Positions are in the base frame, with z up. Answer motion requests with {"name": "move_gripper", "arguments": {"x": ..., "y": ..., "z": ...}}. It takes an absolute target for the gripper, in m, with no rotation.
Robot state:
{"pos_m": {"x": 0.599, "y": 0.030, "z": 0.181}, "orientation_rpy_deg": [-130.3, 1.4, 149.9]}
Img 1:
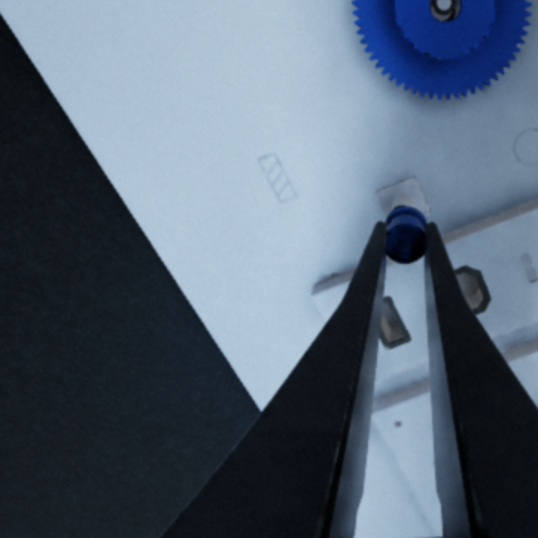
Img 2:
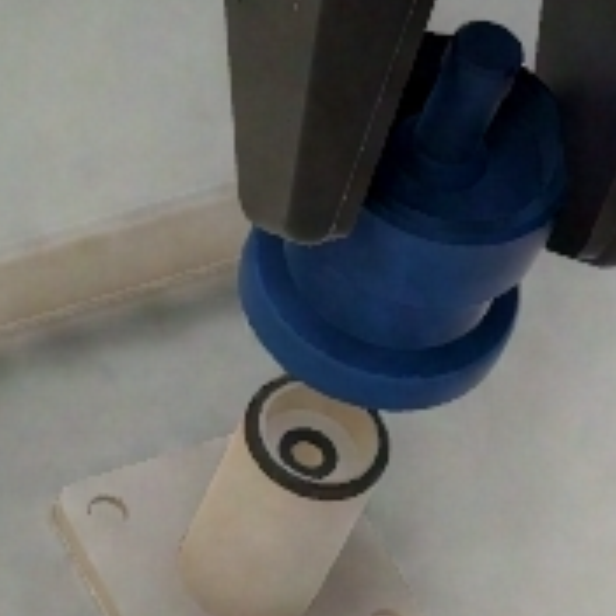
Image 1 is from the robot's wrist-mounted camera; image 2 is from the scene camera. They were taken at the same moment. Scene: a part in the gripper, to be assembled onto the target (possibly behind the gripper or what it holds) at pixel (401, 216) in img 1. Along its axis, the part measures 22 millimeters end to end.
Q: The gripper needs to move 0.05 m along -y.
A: {"name": "move_gripper", "arguments": {"x": 0.599, "y": -0.020, "z": 0.181}}
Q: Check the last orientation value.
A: [-130.3, 1.4, 149.9]
